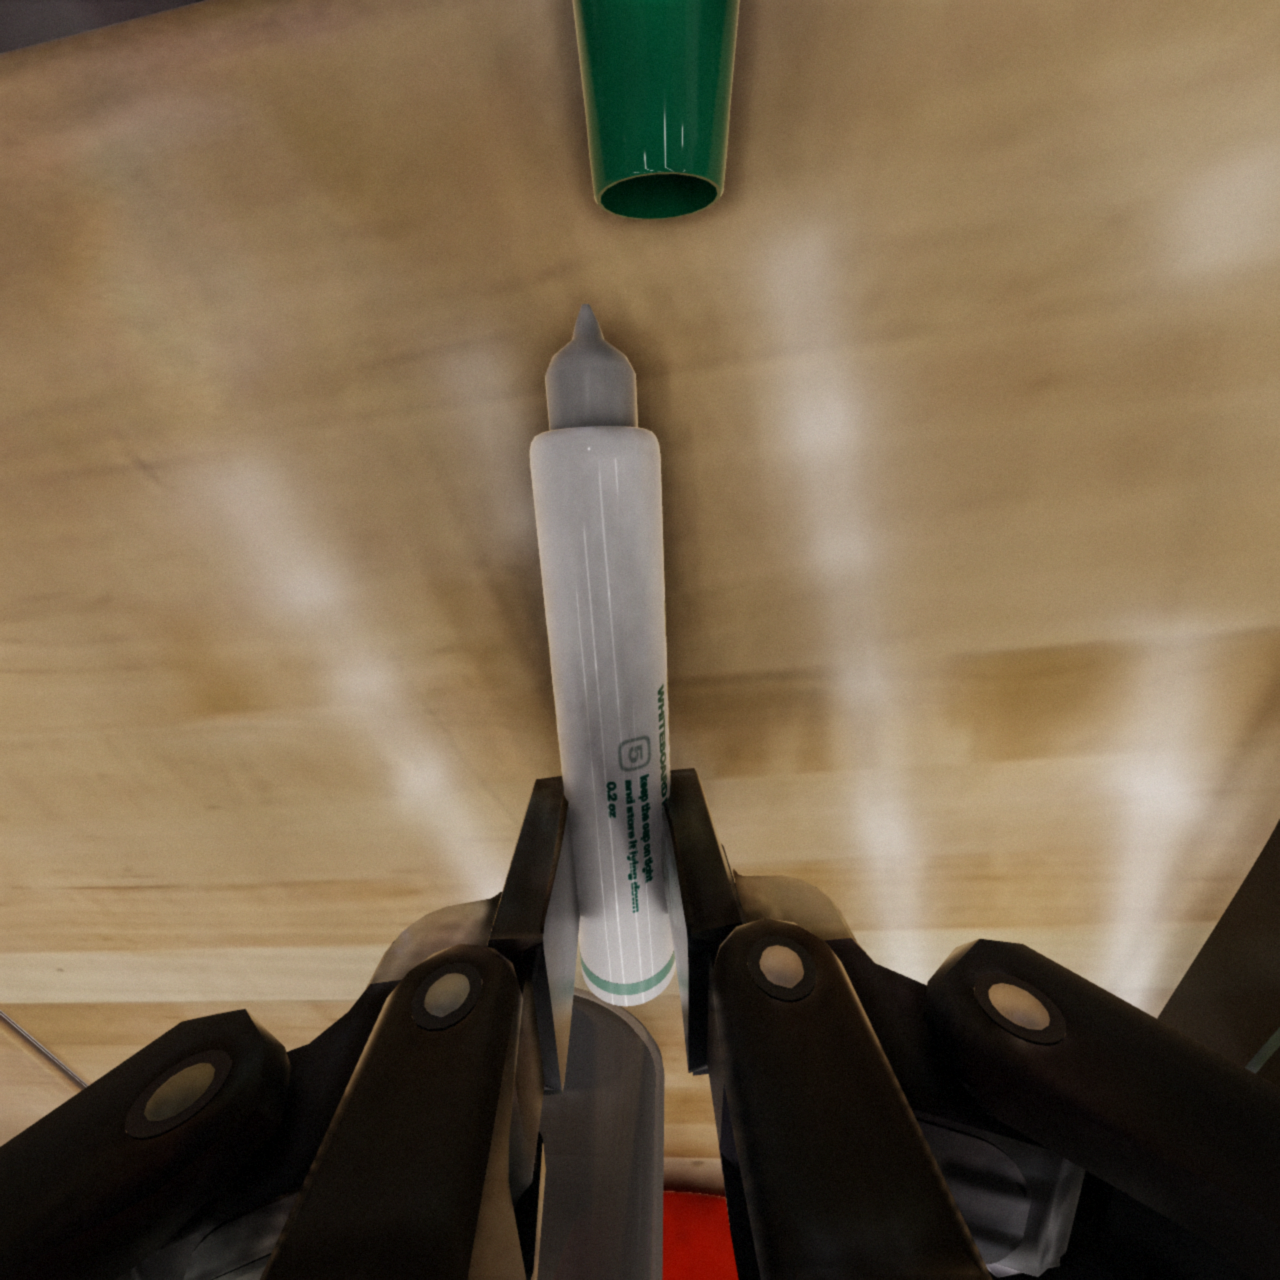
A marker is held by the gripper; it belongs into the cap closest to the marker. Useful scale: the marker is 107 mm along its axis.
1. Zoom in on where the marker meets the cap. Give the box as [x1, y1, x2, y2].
[260, 140, 900, 780]
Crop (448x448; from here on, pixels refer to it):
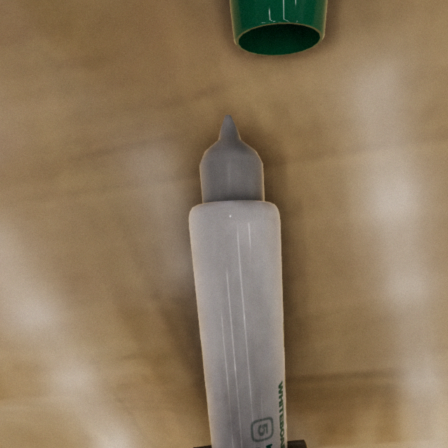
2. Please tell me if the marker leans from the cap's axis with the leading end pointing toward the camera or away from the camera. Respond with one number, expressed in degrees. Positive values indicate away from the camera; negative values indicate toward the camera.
9
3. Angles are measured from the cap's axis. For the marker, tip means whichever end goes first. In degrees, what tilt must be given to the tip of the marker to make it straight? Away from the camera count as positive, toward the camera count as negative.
-9°
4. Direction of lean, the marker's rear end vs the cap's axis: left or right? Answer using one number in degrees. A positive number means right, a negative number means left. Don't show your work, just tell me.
0
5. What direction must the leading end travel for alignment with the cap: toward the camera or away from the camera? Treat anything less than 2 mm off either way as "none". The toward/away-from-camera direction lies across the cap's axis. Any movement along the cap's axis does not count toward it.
none
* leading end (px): (227, 115)
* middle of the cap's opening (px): (279, 41)
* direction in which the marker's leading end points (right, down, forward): [-0.04, -0.96, -0.28]
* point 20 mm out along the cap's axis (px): (280, 174)
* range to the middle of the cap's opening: 7.8 cm
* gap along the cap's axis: 10.3 mm
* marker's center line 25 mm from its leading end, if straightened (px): (237, 257)
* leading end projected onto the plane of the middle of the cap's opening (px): (222, 41)
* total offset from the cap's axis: 9.4 mm
